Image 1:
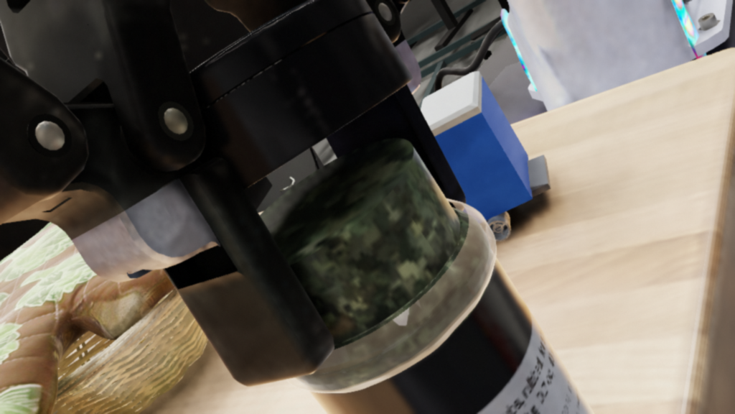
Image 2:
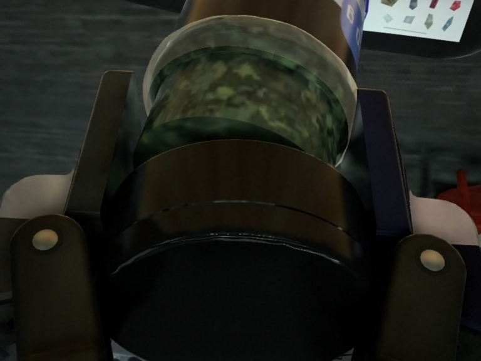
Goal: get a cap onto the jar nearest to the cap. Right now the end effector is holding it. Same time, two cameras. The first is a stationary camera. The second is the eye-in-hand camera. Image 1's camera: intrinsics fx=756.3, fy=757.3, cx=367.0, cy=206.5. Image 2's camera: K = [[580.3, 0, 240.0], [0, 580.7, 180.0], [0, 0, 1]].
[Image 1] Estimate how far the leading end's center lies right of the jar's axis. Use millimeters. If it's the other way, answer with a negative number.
2.8
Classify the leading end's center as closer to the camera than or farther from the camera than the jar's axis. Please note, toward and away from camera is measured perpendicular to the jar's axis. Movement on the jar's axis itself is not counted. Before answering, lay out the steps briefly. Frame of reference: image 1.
Image 1: leading end at x=299, y=151, jar at x=318, y=204
Image 2: leading end at x=237, y=230, jar at x=229, y=186
Let g be the gap along the axis, d the offset away from image 1's camera, and s the offset to the right in image 1
s ≈ 2.8 mm
In image 1 it looks 10.0 mm out along the axis: 0.95 g + 0.3 d = 10.0
In image 2 it looks 8.0 mm out along the axis: 0.82 g - 0.44 d + 0.35 s = 8.0
Solving: g = 9.8 mm, d = 2.3 mm
Answer: Farther
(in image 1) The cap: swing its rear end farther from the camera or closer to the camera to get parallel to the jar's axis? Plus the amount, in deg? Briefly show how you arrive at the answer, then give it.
If it were straight, the cap would be seen about 77° from end-on
It's seen about 89° from end-on
Its rear end leans 89 - 77 = 12° farther from the camera, so its leading end points closer to the camera
Answer: Closer, 12 degrees
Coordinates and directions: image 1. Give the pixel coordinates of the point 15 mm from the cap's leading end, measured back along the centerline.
x=255, y=81
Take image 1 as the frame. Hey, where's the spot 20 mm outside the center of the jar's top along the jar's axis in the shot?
x=256, y=116
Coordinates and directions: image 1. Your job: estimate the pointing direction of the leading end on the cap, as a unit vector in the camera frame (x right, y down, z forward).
[0.53, 0.84, 0.13]
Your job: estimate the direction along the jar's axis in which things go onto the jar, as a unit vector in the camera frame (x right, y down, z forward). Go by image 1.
[0.53, 0.78, 0.34]
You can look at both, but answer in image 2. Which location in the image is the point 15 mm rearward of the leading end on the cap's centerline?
x=235, y=297
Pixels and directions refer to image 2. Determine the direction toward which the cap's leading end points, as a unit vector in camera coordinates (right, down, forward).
[0.02, -0.74, 0.68]
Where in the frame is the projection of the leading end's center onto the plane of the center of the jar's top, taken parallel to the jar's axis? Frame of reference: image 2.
x=246, y=190
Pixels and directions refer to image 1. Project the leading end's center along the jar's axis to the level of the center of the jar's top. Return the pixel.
x=328, y=192
